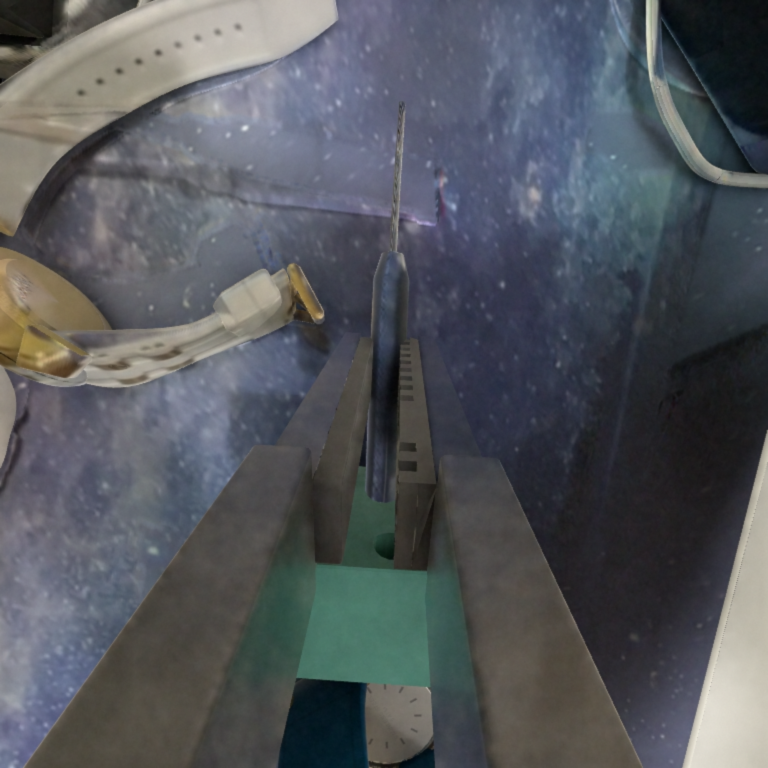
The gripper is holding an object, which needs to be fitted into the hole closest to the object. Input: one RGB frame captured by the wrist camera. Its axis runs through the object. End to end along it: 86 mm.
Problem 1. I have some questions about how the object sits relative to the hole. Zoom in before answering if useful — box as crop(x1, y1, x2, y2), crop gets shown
crop(240, 250, 620, 630)
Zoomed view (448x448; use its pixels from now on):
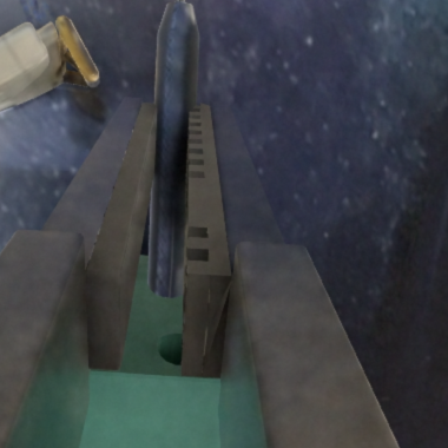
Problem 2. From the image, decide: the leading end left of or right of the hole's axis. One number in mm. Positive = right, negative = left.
-3
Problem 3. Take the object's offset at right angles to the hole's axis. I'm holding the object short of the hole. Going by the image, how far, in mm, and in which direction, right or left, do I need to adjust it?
3 mm, right
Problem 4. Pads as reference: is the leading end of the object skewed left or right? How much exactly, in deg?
0°
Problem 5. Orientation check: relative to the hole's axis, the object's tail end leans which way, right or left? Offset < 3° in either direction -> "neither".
neither
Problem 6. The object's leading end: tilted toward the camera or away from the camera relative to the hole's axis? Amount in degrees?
away, 1°
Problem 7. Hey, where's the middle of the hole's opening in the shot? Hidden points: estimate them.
[179, 348]
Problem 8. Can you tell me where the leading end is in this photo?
[168, 288]
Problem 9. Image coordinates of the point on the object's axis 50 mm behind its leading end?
[180, 27]
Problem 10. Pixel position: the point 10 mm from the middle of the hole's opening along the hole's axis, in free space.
[182, 299]
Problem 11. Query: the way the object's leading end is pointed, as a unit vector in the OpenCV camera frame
[-0.04, 0.99, 0.11]
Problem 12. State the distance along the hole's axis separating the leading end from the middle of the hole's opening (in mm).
12 mm
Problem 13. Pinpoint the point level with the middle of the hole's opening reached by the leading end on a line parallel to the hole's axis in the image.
[165, 347]
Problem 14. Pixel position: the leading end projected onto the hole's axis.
[183, 289]
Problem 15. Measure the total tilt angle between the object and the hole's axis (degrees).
1°
